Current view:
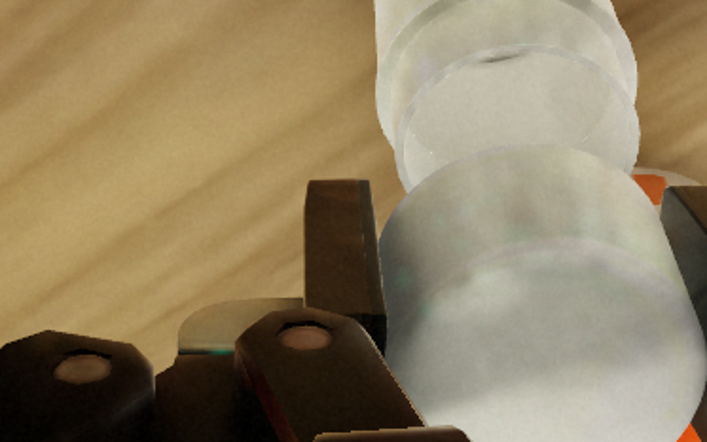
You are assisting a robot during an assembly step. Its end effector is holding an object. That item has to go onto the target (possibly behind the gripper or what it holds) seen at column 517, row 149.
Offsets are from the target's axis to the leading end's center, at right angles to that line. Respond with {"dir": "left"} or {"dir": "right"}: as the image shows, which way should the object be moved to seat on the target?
{"dir": "right"}
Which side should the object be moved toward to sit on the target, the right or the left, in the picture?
right
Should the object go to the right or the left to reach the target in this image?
The right
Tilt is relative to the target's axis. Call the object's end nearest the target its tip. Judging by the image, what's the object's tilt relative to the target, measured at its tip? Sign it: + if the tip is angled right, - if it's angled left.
-2°
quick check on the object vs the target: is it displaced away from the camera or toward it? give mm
away from the camera, 2.3 mm
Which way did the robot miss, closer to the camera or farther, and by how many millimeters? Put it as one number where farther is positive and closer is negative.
+2.3 mm
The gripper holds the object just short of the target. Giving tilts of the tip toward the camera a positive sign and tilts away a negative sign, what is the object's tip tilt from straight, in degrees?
-4°
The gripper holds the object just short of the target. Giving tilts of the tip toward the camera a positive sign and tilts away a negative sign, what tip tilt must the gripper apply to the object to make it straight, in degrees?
+4°
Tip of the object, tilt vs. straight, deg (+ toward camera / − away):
-4°
